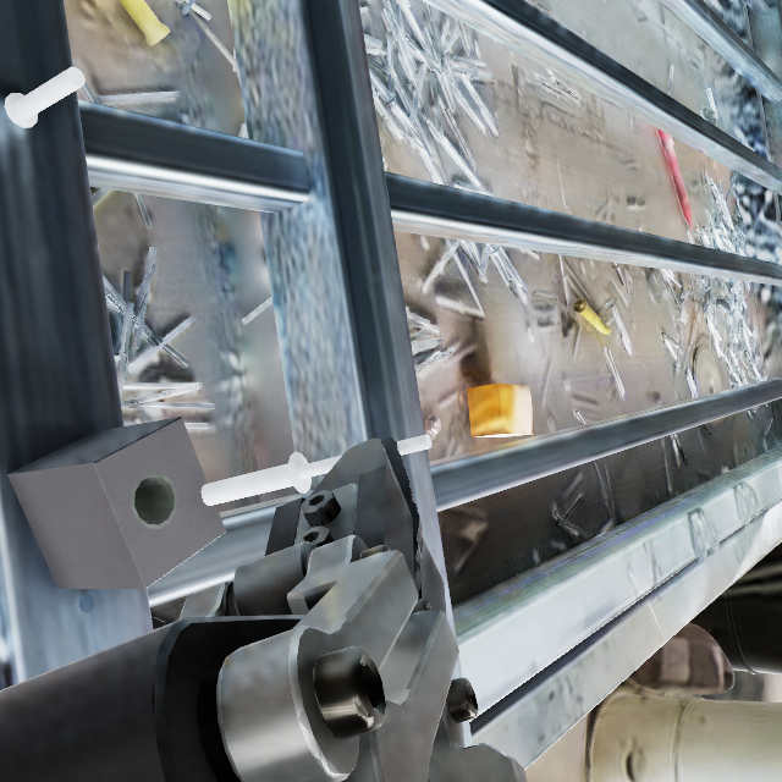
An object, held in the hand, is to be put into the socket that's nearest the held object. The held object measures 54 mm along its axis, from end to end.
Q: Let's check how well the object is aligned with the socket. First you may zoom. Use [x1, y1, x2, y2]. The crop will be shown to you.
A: [80, 360, 370, 650]
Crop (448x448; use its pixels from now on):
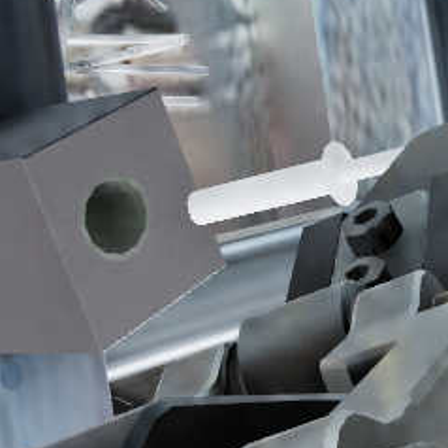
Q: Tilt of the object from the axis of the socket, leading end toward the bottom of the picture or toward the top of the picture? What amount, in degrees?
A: Down, 7.2°
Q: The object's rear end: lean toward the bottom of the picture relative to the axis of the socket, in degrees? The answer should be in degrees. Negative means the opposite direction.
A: -7.2
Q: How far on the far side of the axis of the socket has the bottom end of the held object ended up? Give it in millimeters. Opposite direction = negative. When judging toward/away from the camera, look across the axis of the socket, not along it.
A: +4.2
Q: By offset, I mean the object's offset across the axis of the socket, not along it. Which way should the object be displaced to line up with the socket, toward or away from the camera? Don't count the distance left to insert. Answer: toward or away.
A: toward
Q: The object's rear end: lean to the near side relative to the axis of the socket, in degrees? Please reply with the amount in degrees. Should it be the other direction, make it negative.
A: -12.3
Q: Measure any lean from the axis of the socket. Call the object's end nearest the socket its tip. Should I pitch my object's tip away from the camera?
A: Yes.
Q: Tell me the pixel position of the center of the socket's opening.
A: [116, 216]
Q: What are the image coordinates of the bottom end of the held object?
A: [198, 207]
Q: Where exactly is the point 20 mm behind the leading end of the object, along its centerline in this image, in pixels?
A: [314, 179]
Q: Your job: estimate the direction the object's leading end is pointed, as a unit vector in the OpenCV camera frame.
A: [-0.89, 0.25, 0.39]
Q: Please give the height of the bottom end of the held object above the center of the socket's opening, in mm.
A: 13.2 mm
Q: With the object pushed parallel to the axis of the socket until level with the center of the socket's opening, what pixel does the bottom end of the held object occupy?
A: [139, 213]
